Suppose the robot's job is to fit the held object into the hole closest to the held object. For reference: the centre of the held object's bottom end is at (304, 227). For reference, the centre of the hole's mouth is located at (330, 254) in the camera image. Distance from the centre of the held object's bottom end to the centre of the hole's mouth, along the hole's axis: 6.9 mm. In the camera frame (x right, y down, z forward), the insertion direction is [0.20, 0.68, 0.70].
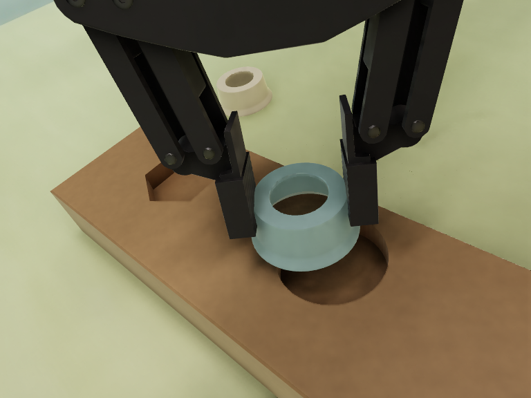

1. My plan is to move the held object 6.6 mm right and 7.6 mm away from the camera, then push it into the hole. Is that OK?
No. That move goes the wrong way. Shift the held object 6.6 mm right and 7.6 mm towards the camera. Then guide it straight in.
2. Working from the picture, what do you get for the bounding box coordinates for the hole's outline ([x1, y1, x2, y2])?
[275, 212, 388, 305]
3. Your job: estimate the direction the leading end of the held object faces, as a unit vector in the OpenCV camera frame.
[0.18, 0.71, 0.69]
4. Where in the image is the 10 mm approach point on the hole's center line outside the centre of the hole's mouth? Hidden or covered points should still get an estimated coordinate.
(327, 235)
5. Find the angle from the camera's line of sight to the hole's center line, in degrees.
36.0 deg
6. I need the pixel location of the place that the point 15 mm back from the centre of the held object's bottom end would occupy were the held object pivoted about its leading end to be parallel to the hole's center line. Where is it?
(297, 195)
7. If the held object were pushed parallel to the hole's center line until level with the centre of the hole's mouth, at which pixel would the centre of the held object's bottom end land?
(307, 240)
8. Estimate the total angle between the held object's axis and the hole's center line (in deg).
2.1 deg
